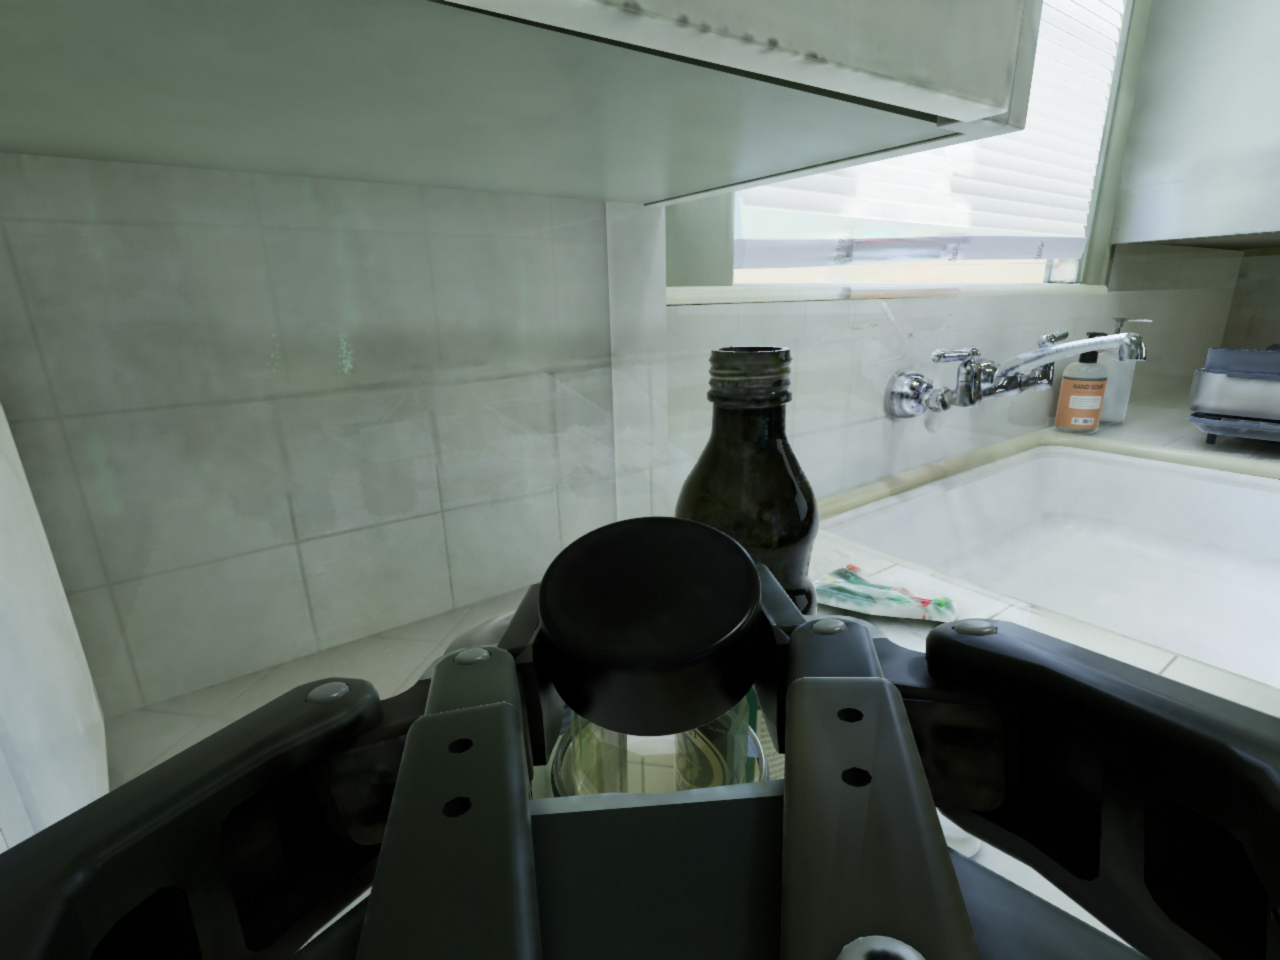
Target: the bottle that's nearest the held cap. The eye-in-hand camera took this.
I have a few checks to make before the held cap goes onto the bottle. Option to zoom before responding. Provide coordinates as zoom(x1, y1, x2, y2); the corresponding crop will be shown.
zoom(430, 490, 780, 840)
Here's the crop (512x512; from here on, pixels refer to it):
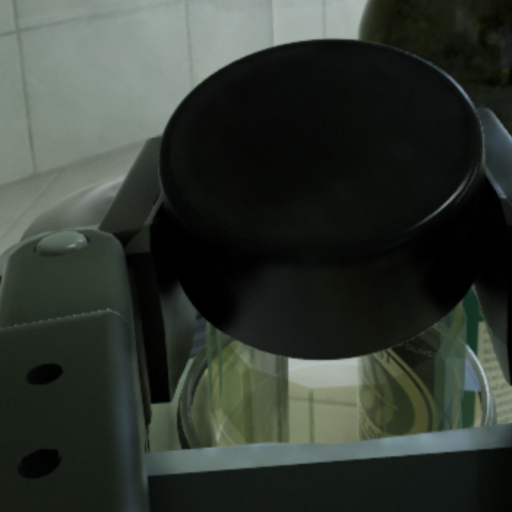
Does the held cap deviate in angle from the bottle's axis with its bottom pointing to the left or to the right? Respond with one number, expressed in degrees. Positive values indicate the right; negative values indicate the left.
3
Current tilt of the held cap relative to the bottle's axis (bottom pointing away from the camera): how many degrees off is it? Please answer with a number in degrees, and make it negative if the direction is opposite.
15
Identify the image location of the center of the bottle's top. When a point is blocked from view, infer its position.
[334, 303]
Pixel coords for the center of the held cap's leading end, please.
[328, 223]
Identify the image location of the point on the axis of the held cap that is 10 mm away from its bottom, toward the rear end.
[322, 166]
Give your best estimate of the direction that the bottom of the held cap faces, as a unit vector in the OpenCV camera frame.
[0.08, 0.85, 0.53]
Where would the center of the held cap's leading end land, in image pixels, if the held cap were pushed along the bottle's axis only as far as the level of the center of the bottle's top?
[329, 302]
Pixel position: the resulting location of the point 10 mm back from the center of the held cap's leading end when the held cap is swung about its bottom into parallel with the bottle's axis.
[327, 154]
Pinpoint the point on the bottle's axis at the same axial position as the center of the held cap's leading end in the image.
[333, 223]
